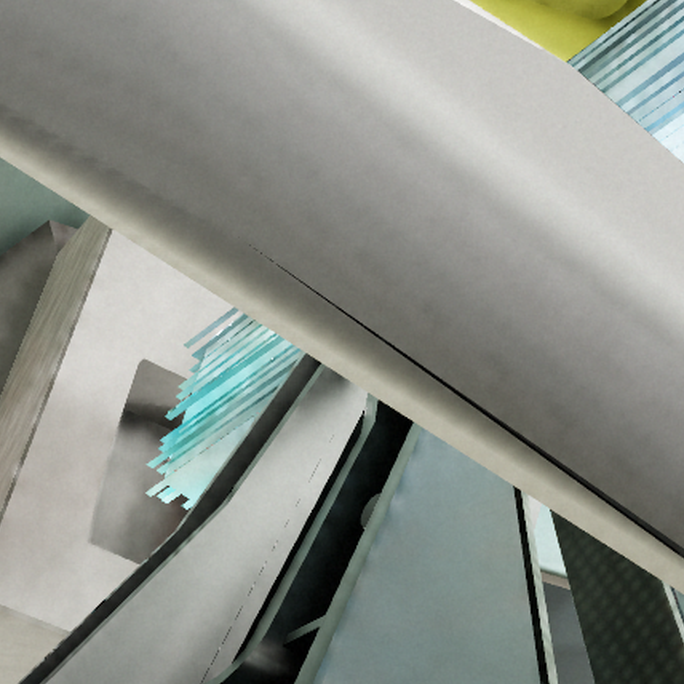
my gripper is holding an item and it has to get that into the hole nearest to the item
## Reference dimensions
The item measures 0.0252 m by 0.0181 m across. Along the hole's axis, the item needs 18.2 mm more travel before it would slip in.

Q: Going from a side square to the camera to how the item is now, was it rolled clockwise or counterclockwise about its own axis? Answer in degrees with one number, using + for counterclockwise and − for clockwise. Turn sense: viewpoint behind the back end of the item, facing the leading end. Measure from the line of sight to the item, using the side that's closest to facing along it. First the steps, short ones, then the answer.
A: Across its leading end, its midline runs from (158, 413) to (269, 487)
Square to the camera, that would run from (175, 391) to (255, 509)
So it's rolled about 30° counterclockwise
Answer: 30
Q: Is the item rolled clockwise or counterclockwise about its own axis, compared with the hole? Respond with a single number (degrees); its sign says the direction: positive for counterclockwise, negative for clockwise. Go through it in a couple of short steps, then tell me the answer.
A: Across its leading end, its midline runs from (158, 413) to (269, 487)
Matched to the hole, that would run from (157, 418) to (270, 481)
So it's rolled about 5° clockwise
Answer: -5
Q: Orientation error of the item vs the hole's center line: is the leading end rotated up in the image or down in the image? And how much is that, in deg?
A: Down, 9°
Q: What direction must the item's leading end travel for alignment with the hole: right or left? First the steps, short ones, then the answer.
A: Leading end at (215, 450), hole at (178, 474)
Gap along the axis ≈ 18.2 mm
Pushed straight in, it lands at (158, 490)
Its miss has a component of 18.8 px left
Scale that way ≈ 6.85 px/mm
Offset = 18.8 / 6.85 = 2.7 mm
Answer: Right
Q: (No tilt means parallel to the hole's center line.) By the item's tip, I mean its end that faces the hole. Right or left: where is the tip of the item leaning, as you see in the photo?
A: left
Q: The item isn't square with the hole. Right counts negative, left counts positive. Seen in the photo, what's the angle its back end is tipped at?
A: -11°
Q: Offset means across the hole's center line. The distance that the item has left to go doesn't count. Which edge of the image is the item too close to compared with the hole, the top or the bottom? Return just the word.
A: bottom
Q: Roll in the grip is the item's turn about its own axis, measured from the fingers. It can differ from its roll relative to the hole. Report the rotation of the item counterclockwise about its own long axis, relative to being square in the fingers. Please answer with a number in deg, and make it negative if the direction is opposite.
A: -1
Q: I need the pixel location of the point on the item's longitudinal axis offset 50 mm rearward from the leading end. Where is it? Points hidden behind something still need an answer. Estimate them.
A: (490, 259)
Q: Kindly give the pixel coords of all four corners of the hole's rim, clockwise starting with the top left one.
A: (141, 357), (268, 416), (217, 597), (77, 539)
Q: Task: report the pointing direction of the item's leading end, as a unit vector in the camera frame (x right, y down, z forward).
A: [-0.64, 0.50, 0.58]
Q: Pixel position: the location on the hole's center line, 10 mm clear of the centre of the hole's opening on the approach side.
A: (208, 453)
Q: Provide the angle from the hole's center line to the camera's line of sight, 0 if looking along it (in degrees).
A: 29°
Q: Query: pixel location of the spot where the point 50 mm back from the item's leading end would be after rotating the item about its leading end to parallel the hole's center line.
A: (425, 303)
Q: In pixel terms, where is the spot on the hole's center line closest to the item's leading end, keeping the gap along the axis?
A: (235, 434)
